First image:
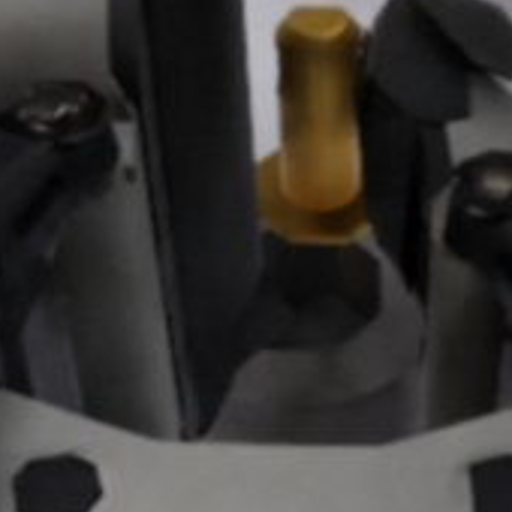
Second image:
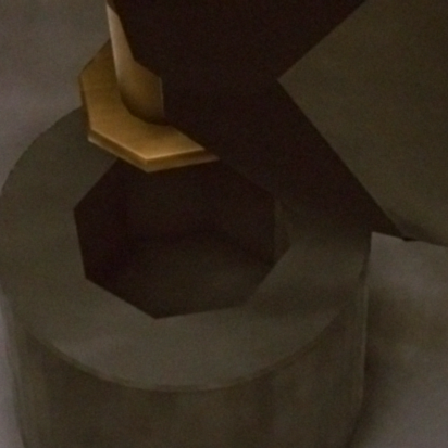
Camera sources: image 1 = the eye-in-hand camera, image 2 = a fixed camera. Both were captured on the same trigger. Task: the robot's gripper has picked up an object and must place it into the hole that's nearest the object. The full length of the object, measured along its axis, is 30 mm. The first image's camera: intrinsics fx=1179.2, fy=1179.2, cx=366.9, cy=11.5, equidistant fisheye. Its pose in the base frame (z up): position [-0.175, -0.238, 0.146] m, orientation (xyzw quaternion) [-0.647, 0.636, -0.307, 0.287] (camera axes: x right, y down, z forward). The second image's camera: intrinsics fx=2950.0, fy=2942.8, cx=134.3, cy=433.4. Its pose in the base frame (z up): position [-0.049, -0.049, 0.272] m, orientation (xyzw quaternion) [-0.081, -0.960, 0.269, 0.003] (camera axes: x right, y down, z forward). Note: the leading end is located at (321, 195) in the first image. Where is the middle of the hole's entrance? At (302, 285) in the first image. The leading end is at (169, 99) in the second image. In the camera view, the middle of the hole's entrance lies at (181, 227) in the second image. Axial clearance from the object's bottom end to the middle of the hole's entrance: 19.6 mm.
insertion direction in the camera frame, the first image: [-0.03, 0.76, 0.65]
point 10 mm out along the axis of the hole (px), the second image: (178, 173)
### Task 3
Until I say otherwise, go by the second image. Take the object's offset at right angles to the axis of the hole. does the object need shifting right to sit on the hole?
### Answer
yes
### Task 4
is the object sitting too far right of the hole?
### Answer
no
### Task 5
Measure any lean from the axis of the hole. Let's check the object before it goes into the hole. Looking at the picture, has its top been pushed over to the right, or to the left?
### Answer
Left
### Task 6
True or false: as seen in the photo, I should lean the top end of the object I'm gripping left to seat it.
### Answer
False
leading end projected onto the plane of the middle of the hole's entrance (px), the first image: (320, 284)
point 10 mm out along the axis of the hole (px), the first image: (302, 242)
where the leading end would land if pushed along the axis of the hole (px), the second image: (174, 209)
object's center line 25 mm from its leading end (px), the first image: (318, 47)
